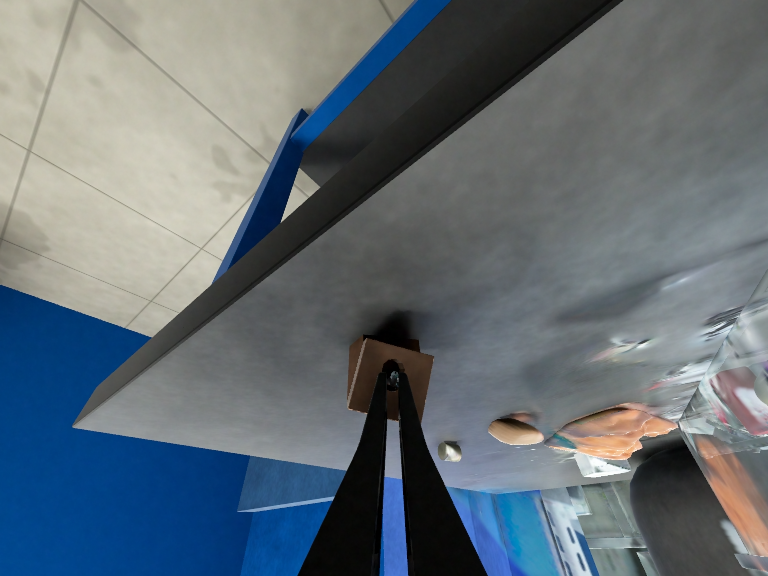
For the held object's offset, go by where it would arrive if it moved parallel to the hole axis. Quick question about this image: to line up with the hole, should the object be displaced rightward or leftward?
It should be displaced rightward.
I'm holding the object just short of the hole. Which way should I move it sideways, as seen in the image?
Right.
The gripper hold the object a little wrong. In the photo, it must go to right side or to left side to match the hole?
Right side
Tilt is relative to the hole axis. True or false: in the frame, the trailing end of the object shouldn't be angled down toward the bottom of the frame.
False
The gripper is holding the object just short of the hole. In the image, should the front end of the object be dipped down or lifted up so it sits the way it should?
up
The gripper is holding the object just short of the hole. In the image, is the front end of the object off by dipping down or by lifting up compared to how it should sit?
down
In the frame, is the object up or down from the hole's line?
It's down from the line in the frame.
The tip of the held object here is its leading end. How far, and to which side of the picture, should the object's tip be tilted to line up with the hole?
7° to the left
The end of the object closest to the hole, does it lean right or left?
It leans right.
